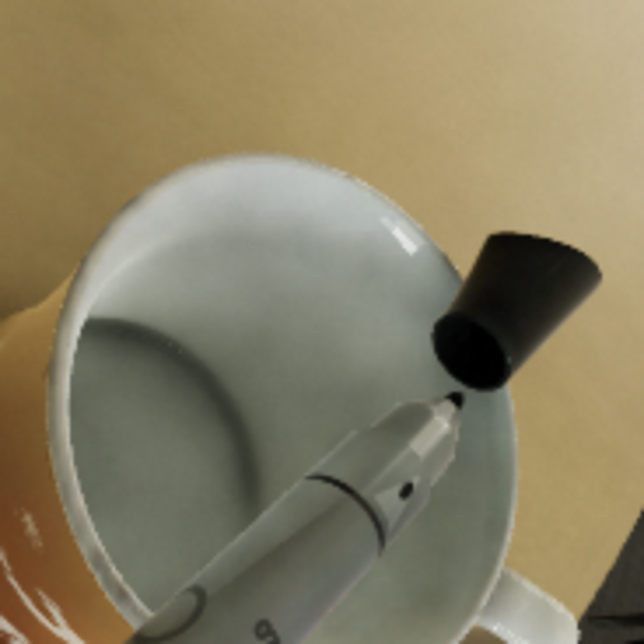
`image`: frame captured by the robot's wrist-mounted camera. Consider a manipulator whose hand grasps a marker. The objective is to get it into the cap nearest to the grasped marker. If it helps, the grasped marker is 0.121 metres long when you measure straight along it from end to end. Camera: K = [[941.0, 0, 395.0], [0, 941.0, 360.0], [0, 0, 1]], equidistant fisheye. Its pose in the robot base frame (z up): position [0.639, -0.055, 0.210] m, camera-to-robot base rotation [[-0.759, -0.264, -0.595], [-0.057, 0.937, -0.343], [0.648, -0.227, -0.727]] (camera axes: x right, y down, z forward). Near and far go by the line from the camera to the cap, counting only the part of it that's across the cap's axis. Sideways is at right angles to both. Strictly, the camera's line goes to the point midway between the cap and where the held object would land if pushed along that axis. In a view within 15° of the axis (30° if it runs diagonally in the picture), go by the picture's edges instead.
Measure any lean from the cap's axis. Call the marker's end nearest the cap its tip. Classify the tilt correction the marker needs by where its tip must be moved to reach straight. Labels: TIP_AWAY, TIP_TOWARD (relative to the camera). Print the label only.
TIP_TOWARD
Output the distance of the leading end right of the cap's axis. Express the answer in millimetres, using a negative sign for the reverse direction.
3.7
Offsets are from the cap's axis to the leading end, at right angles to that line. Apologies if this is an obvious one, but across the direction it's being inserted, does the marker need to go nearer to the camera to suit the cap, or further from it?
further
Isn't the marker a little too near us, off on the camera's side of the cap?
Yes
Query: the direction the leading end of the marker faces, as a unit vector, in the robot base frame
[-0.70, -0.71, -0.08]
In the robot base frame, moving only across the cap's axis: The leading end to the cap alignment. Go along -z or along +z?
-z
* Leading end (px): (463, 391)
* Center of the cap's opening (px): (470, 353)
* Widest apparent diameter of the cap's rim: 81 px
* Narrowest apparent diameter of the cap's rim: 55 px
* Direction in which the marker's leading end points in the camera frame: [0.52, -0.46, 0.72]
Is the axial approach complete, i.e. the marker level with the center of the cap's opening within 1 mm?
No
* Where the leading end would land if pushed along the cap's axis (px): (496, 358)
